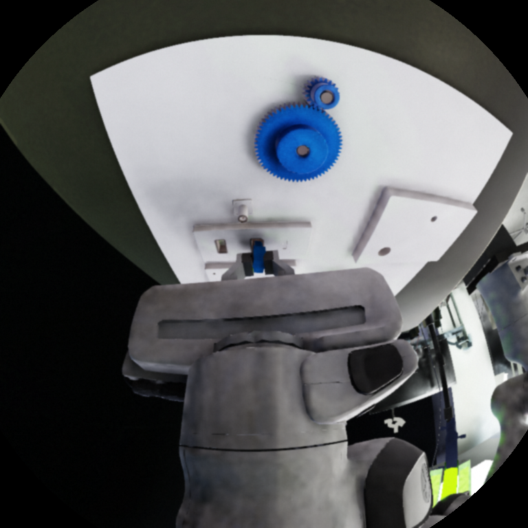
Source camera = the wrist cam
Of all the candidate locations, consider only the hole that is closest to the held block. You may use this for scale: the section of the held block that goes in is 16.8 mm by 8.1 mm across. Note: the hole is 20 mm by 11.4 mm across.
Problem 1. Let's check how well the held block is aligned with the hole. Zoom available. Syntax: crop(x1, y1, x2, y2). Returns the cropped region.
crop(230, 180, 330, 280)
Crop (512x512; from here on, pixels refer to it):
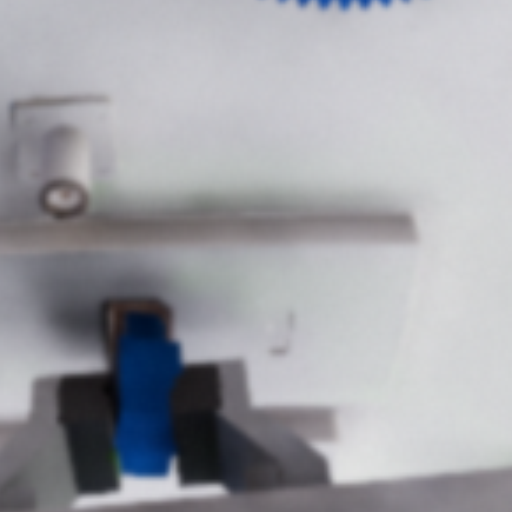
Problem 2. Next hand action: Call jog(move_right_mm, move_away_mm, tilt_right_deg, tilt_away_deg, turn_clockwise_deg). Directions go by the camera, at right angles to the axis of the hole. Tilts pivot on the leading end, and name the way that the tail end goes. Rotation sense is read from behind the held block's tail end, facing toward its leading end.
jog(0.0, -0.6, -1, 0, -11)
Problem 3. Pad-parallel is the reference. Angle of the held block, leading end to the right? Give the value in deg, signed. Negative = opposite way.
0
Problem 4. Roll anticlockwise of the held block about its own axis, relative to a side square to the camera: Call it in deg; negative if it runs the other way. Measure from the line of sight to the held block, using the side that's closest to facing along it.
-12
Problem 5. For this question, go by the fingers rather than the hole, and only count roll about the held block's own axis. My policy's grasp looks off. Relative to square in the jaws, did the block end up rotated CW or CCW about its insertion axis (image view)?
CW
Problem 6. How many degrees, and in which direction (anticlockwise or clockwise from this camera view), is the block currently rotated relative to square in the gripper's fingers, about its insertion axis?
15°, clockwise
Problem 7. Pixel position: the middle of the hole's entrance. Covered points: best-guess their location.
(138, 335)
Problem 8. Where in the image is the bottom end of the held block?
(139, 339)
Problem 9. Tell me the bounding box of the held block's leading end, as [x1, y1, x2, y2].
[113, 311, 164, 366]
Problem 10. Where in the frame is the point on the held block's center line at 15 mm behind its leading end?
(142, 399)
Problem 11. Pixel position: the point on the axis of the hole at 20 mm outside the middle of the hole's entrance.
(141, 417)
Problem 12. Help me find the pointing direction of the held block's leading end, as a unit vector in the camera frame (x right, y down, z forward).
[-0.06, -0.82, 0.57]
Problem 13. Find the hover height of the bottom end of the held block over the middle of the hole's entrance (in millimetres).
0.5 mm
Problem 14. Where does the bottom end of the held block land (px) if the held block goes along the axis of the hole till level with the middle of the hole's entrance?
(138, 337)
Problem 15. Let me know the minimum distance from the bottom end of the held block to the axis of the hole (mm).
0.6 mm
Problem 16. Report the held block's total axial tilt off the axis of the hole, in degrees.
1°
